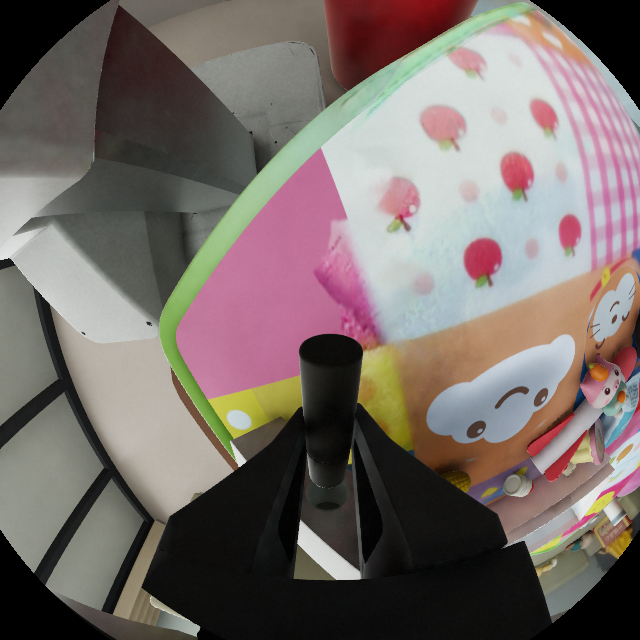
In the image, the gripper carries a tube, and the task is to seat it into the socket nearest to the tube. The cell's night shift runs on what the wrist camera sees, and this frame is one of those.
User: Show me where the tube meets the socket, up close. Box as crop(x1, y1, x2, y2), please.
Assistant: crop(230, 330, 420, 520)
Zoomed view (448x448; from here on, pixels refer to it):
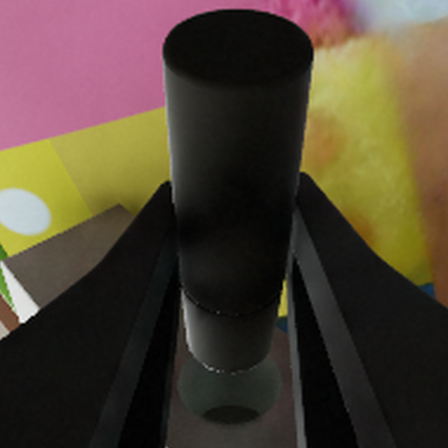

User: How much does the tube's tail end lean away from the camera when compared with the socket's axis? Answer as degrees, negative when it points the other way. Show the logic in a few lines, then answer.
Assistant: Leading end at (230, 339)
50 mm back along its center line: (234, 175)
If it were straight, that would be at (227, 155)
The difference has a component of 18.2 px toward the camera
At about 3.73 px/mm, that's 18.2 / 3.73 = 4.9 mm
Its tail end leans asin(4.9 / 50) = 6° that way, so its leading end points away from the camera
Answer: -6

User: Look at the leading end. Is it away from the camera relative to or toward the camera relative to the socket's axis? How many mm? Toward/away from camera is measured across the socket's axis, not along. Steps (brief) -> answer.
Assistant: Leading end at (230, 339), socket at (229, 382)
Gap along the axis ≈ 17.2 mm
Pushed straight in, it lands at (230, 380)
Its miss has a component of 1.1 px away from the camera
Scale that way ≈ 3.42 px/mm
Offset = 1.1 / 3.42 = 0.3 mm
Answer: away, 0.3 mm

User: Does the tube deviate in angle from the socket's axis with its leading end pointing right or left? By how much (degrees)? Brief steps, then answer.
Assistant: Leading end at (230, 339)
50 mm back along its center line: (234, 175)
If it were straight, that would be at (227, 155)
The difference has a component of 6.8 px right
At about 6.25 px/mm, that's 6.8 / 6.25 = 1.1 mm
Its tail end leans asin(1.1 / 50) = 1° that way, so its leading end points left
Answer: left, 1°

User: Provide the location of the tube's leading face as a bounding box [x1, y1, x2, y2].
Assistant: [187, 305, 272, 374]

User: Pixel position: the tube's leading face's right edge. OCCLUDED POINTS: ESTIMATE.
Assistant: (272, 338)

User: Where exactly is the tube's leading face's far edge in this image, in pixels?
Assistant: (229, 305)

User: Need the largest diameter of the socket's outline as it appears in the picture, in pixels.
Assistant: 104 px

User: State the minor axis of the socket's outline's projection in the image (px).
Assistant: 81 px

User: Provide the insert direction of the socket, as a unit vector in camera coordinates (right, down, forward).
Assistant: [0.03, 0.94, 0.34]

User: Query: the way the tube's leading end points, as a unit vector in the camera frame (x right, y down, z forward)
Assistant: [0.00, 0.90, 0.43]
